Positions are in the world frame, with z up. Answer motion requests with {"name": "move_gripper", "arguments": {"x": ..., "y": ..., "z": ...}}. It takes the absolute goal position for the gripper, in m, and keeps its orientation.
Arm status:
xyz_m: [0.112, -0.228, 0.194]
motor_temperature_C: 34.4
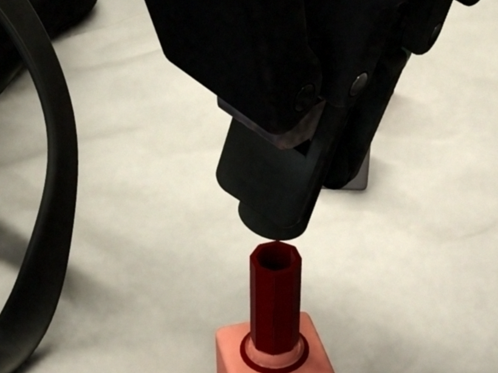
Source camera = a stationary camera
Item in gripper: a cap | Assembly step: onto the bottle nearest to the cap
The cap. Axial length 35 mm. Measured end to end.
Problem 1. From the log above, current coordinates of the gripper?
[0.112, -0.228, 0.194]
